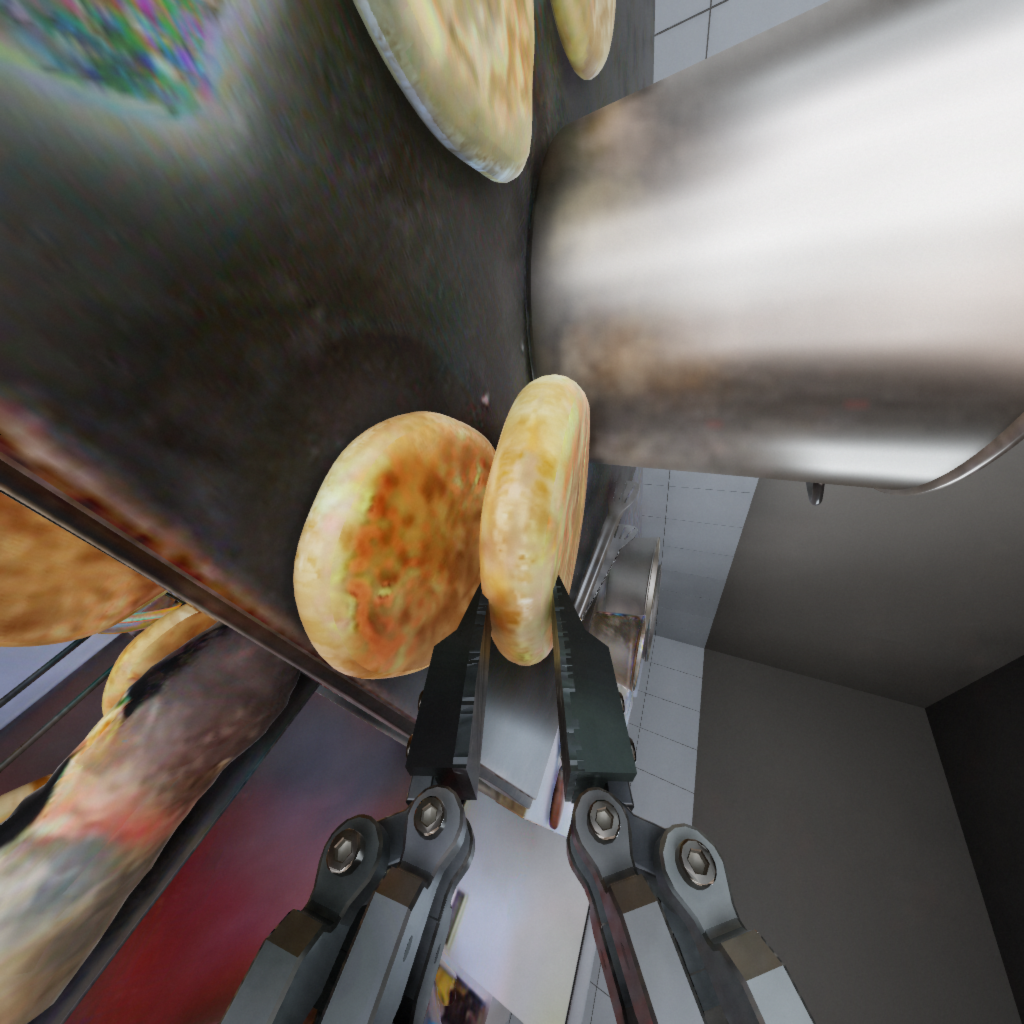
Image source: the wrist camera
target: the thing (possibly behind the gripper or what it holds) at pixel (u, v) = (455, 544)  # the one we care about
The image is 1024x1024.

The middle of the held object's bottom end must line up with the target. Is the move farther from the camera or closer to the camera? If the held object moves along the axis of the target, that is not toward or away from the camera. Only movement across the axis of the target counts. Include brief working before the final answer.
Leading end at [521, 513], target at [455, 544]
Gap along the axis ≈ 24.5 mm
Pushed straight on, it lands at [476, 507]
Its miss has a component of 13.8 px farther from the camera
Scale that way ≈ 1.22 px/mm
Offset = 13.8 / 1.22 = 11.3 mm
Answer: closer
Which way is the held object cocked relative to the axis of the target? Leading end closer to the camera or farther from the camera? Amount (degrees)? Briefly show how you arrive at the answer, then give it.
If it were straight, the held object would be seen about 64° from end-on
It's seen about 76° from end-on
Its rear end leans 76 - 64 = 12° farther from the camera, so its leading end points closer to the camera
Answer: closer, 12°
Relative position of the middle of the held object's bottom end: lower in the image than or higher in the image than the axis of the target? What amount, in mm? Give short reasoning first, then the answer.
Leading end at [521, 513], target at [455, 544]
Gap along the axis ≈ 24.5 mm
Pushed straight on, it lands at [476, 507]
Its miss has a component of 40.2 px up in the image
Scale that way ≈ 2.13 px/mm
Offset = 40.2 / 2.13 = 18.9 mm
Answer: higher, 18.9 mm
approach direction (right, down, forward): [-0.88, -0.13, 0.46]
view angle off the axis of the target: 54°
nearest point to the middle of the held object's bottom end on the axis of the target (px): [502, 554]
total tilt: 12°
